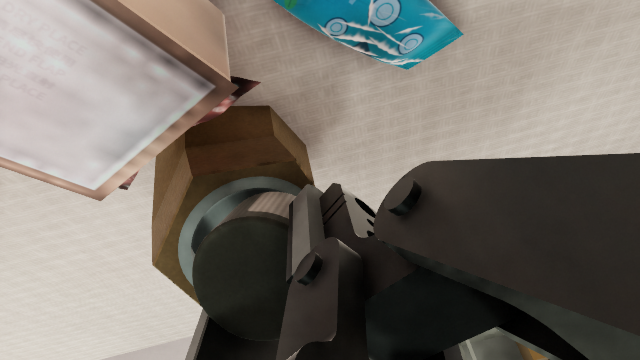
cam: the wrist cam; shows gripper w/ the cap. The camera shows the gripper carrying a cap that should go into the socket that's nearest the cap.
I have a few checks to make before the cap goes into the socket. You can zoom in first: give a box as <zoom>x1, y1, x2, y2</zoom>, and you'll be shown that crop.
<zoom>150, 90, 420, 360</zoom>
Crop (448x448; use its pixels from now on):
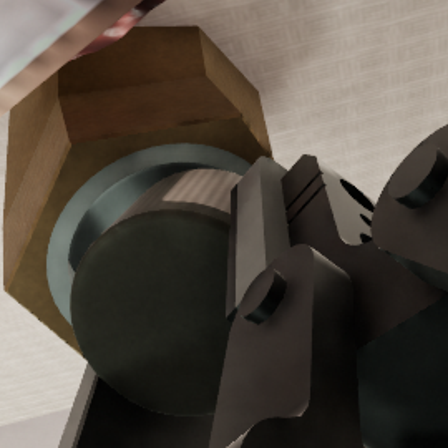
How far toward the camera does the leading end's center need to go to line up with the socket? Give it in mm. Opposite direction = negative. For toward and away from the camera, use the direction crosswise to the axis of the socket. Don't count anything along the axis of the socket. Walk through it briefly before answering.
Leading end at x=211, y=255, socket at x=173, y=254
Gap along the axis ≈ 7.3 mm
Pushed straight in, it lands at x=199, y=234
Its miss has a component of 5.9 px toward the camera
Scale that way ≈ 4.73 px/mm
Offset = 5.9 / 4.73 = 1.2 mm
So: -1.2
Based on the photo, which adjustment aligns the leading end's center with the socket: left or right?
left
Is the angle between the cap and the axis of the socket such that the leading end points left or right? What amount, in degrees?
right, 22°
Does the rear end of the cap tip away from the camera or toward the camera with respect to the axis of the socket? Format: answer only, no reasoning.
toward
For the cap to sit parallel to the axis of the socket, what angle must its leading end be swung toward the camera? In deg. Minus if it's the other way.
20
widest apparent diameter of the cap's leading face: 183 px
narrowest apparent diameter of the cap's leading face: 167 px
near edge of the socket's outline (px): x=132, y=173
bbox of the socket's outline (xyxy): [67, 162, 267, 338]
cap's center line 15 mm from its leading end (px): x=190, y=294
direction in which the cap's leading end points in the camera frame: [0.10, -0.23, 0.97]
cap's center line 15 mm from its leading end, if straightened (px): x=238, y=307
